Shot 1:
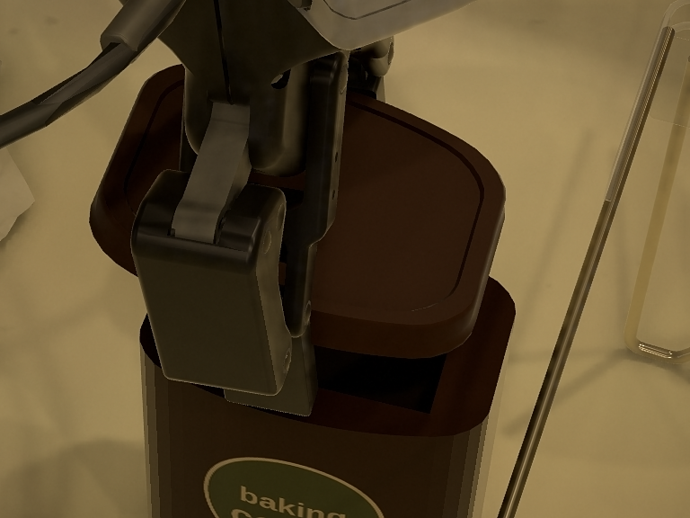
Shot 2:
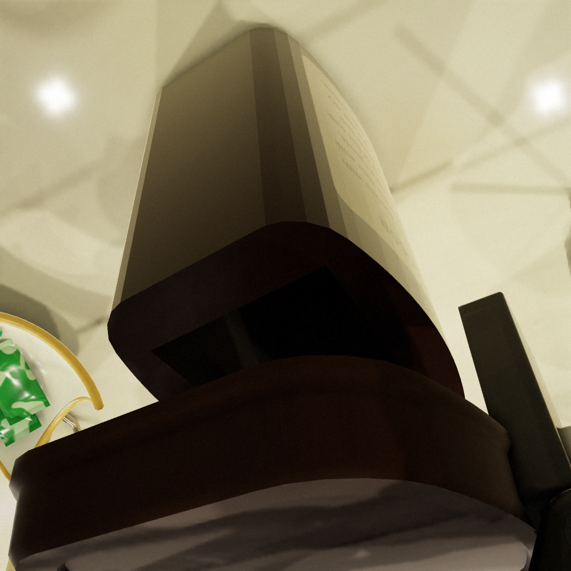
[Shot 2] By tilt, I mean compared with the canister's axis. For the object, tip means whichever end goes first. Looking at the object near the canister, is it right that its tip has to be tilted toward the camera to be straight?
No

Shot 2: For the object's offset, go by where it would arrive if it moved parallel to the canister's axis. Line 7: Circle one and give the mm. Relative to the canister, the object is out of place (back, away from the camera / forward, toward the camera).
Forward, toward the camera, 10.9 mm

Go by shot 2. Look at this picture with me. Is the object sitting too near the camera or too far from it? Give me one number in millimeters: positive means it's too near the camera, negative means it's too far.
+10.9 mm

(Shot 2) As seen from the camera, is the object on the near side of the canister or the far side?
near
